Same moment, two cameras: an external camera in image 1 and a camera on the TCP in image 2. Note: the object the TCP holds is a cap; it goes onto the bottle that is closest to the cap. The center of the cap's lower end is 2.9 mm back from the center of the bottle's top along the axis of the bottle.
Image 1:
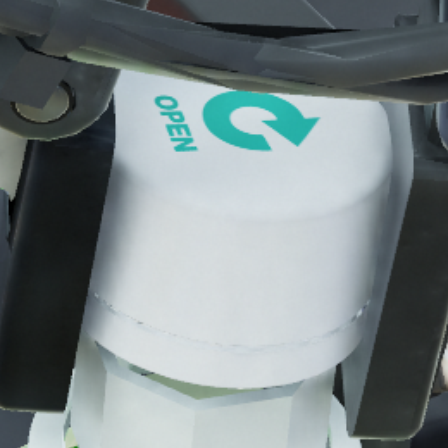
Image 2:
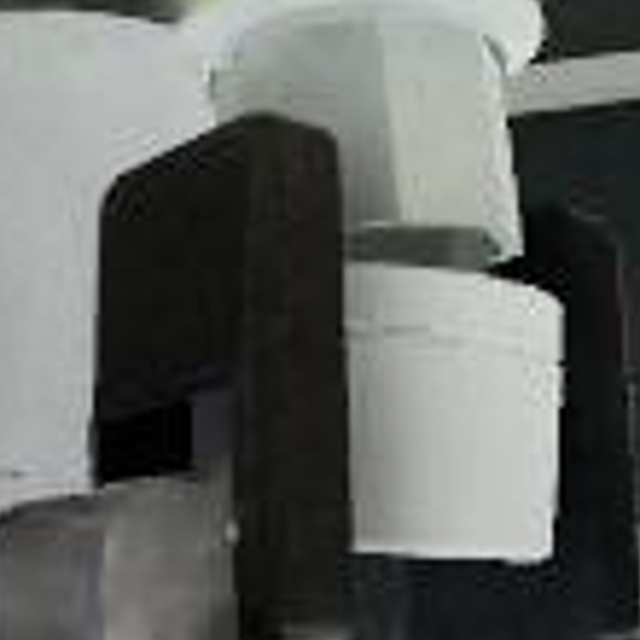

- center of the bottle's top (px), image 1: [210, 319]
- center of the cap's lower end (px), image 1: [212, 296]
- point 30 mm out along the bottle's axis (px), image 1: [233, 86]
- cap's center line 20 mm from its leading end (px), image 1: [241, 124]
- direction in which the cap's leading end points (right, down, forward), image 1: [-0.11, 0.80, 0.59]
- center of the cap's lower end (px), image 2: [378, 296]
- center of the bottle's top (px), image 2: [376, 261]
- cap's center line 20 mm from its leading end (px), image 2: [364, 543]
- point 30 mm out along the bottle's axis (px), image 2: [410, 631]
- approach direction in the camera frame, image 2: [-0.08, -0.95, 0.30]
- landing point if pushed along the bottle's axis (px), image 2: [374, 262]
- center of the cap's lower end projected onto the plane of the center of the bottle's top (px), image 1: [210, 317]
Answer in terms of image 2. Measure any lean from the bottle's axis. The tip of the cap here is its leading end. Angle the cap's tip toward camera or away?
away
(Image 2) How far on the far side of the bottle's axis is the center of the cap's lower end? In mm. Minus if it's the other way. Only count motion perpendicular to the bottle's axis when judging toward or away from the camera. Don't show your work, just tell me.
0.1
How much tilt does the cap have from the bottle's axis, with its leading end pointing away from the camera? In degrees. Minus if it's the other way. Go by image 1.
-8
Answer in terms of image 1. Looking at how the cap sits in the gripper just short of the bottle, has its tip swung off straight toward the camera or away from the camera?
Its tip has swung 8° toward the camera.
